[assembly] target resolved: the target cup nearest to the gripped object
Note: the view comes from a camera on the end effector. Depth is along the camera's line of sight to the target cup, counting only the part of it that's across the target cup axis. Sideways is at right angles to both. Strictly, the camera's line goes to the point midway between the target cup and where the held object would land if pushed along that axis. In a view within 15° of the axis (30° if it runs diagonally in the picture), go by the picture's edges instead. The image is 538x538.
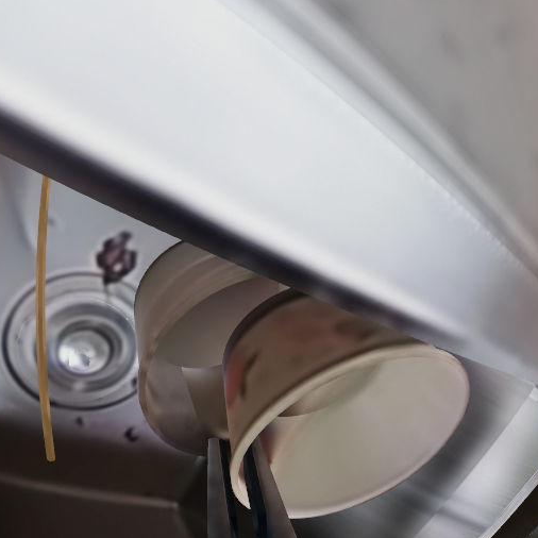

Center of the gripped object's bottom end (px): [307, 353]
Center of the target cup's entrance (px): [255, 375]
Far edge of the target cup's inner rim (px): [299, 425]
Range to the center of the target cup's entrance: 25.4 cm
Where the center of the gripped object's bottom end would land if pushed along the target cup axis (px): [296, 340]
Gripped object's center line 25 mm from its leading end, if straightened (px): [332, 381]
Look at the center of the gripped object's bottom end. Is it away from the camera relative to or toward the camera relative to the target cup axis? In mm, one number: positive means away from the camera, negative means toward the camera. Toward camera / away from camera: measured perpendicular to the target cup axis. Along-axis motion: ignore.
-3.5
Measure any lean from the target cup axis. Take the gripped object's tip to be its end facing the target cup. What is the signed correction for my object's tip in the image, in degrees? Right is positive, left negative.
-10°
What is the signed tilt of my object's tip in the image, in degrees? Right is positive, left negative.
10°
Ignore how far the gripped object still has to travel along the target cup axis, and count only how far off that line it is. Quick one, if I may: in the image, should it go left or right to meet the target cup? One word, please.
left
